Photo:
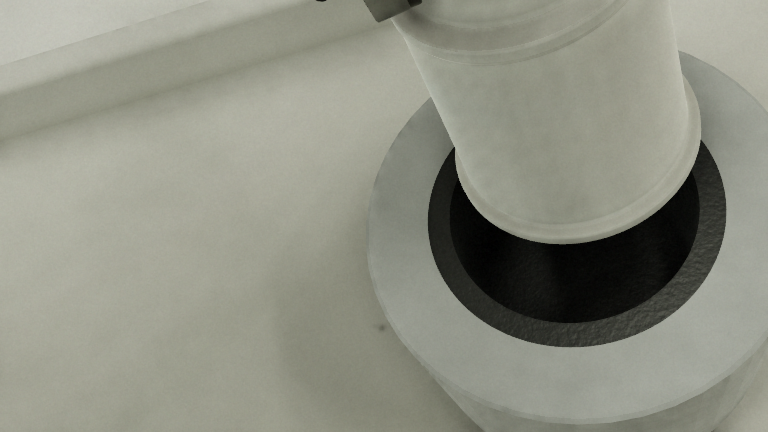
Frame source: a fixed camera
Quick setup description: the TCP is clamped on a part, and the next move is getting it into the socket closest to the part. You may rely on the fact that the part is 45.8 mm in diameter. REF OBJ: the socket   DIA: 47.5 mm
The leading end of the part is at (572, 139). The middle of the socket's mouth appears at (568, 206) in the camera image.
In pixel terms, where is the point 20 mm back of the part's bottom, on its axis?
(552, 73)

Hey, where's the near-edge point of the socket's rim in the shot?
(587, 321)

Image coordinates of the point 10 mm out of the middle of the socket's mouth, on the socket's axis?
(564, 182)

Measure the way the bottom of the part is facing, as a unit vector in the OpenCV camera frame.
[0.37, 0.48, 0.79]

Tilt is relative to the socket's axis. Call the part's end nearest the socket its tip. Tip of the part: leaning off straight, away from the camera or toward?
Toward

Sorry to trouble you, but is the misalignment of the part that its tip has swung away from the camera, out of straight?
No

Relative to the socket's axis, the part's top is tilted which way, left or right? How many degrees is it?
4.9° left

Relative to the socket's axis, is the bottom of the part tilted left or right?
right

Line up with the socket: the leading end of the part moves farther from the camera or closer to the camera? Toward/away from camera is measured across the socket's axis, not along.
closer

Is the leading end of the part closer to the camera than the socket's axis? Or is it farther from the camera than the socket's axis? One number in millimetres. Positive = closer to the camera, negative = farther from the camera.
-10.2

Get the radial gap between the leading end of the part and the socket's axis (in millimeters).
10.6
